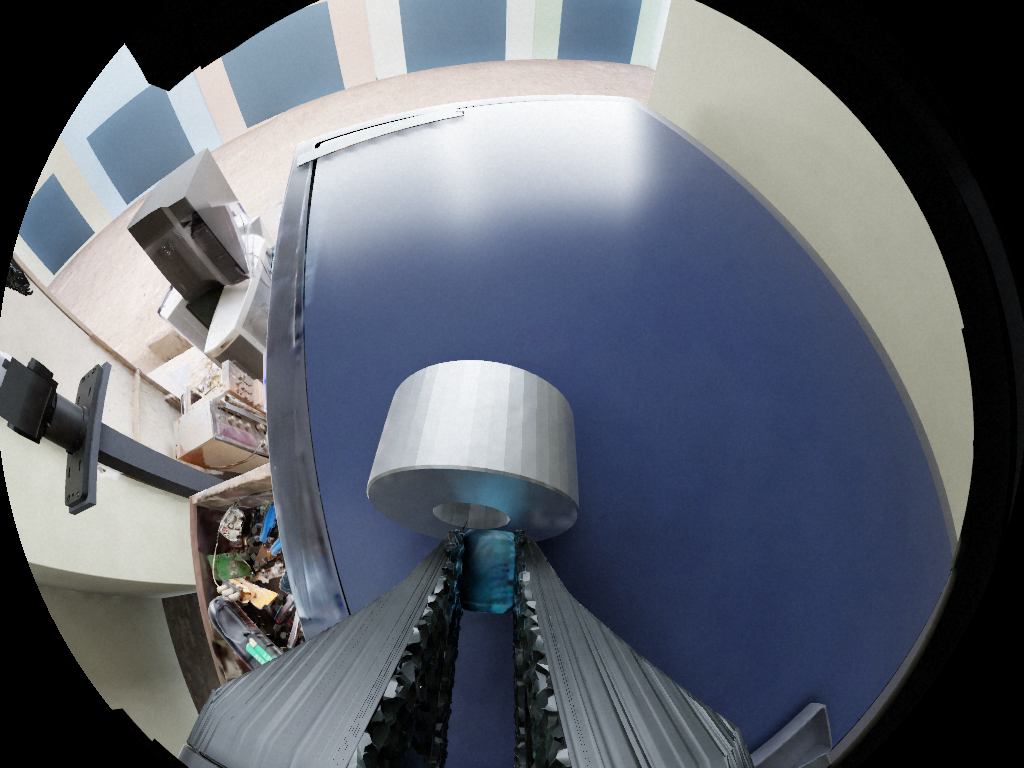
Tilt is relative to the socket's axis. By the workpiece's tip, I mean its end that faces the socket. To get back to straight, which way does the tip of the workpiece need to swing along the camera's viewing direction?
Away from the camera
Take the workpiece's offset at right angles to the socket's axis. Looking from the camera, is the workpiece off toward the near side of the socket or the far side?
Far side
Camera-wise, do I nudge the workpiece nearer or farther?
nearer
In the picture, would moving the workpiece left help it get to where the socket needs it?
Yes
